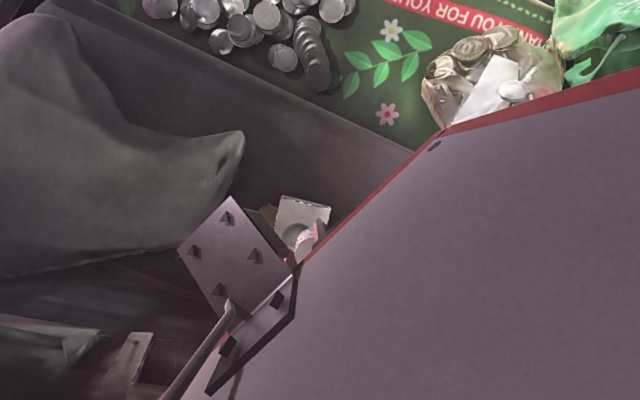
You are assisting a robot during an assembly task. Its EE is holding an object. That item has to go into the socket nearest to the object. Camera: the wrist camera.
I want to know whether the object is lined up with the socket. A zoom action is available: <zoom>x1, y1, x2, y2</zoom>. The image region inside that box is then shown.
<zoom>280, 170, 380, 270</zoom>
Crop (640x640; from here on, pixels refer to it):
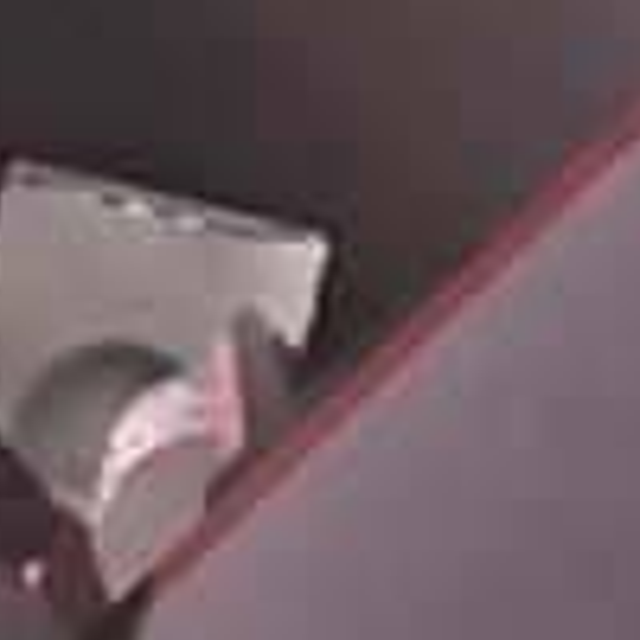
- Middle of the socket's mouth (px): (110, 435)
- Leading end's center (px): (207, 474)
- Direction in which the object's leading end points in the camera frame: [-0.04, -0.14, 0.99]
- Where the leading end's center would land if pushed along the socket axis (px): (209, 414)

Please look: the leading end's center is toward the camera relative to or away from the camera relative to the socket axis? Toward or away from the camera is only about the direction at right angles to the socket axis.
Toward

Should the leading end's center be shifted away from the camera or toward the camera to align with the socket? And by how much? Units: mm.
Away, 5.0 mm

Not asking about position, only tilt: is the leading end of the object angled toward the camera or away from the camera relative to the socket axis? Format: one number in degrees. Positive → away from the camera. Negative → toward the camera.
-0.3
